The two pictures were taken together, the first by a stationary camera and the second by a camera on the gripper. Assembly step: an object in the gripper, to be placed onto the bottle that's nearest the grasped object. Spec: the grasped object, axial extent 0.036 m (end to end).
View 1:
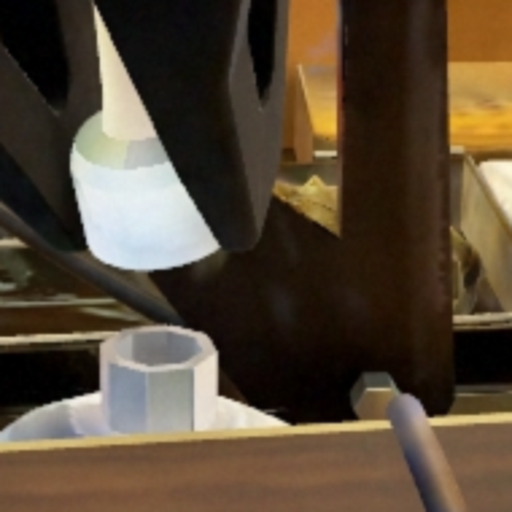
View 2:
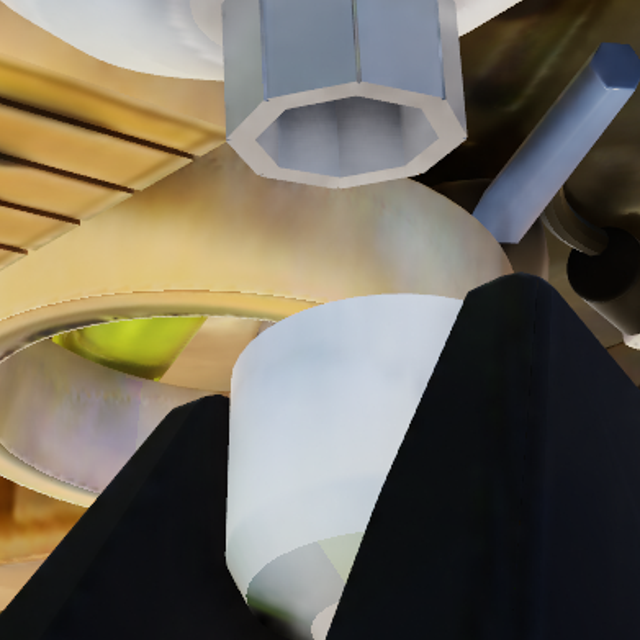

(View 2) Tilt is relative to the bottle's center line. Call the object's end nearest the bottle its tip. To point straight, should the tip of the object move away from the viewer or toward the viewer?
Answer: toward

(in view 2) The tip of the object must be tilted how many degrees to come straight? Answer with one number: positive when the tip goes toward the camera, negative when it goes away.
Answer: +15°

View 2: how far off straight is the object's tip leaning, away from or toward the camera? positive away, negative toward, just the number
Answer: +15°

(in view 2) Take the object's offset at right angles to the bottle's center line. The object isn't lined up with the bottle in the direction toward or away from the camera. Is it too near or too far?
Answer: Too far

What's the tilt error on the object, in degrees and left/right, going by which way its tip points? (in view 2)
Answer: 2° right

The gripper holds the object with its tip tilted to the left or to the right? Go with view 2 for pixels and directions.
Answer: The tip is tilted to the right.

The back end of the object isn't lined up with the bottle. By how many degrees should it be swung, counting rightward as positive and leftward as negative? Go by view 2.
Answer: +2°

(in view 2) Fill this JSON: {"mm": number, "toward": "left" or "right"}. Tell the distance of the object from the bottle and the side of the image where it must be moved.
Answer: {"mm": 1.6, "toward": "left"}

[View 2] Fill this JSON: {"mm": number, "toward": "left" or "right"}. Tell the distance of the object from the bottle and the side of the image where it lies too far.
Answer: {"mm": 1.6, "toward": "right"}

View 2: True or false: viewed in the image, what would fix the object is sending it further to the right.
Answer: False
